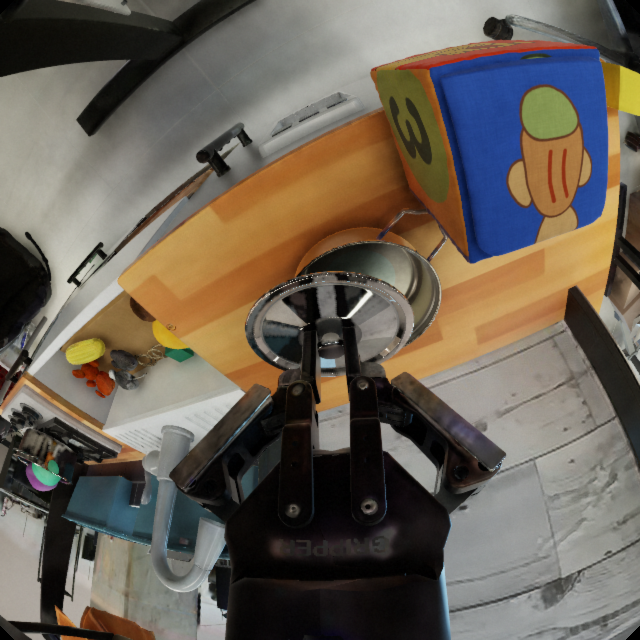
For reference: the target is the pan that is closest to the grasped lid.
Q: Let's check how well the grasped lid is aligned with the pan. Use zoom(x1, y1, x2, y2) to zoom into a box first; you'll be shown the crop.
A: zoom(200, 20, 580, 400)
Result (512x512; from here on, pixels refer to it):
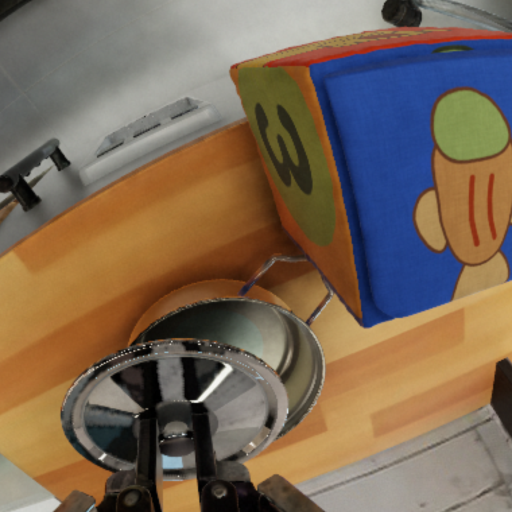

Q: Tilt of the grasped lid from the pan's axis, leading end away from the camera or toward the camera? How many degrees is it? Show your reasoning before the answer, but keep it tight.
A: If it were straight, the grasped lid would be seen about 47° from end-on
It's seen about 53° from end-on
Its back end leans 53 - 47 = 6° away from the camera, so its leading end points toward the camera
Answer: 6° toward

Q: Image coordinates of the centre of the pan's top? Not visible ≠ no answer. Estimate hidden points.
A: (223, 391)

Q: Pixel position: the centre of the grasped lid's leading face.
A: (175, 420)

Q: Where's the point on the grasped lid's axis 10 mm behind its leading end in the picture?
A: (177, 439)

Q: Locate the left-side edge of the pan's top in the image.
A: (117, 407)

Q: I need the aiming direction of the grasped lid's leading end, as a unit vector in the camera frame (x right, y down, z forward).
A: [-0.04, -0.78, 0.63]

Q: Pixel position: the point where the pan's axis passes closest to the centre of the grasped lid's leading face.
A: (228, 415)

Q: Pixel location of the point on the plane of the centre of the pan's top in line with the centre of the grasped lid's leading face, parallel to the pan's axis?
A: (173, 397)
